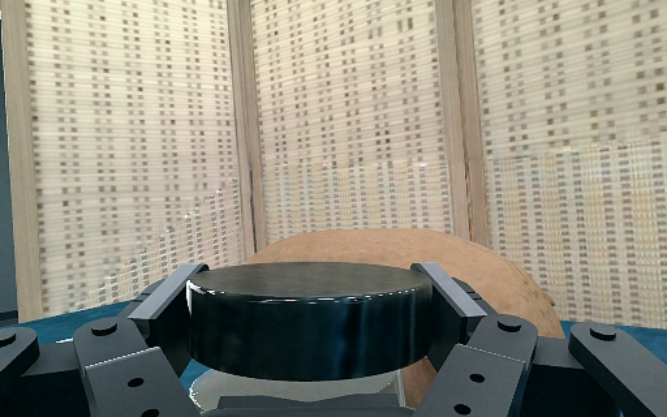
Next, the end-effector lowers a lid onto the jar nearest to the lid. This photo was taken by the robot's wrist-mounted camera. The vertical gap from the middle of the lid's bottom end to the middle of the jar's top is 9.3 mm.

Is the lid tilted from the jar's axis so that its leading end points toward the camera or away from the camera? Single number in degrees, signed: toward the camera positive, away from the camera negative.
-0.8
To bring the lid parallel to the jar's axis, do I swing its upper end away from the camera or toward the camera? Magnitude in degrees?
away, 0.8°
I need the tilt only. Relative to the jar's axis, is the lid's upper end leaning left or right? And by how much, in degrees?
right, 5.3°
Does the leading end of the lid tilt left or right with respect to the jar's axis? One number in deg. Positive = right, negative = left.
-5.3
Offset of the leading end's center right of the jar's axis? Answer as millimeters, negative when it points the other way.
4.6
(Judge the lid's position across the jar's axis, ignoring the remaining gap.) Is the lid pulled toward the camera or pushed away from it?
pulled
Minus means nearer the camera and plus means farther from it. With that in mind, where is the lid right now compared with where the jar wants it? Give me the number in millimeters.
-3.0 mm
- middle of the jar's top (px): (296, 371)
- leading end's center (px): (310, 338)
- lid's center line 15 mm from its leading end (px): (310, 283)
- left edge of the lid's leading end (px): (188, 341)
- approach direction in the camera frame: [0.09, 1.00, 0.01]
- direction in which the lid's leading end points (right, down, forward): [0.00, 1.00, 0.01]
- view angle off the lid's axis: 74.5°
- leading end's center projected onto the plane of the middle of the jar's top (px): (313, 372)
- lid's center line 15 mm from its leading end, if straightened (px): (305, 284)
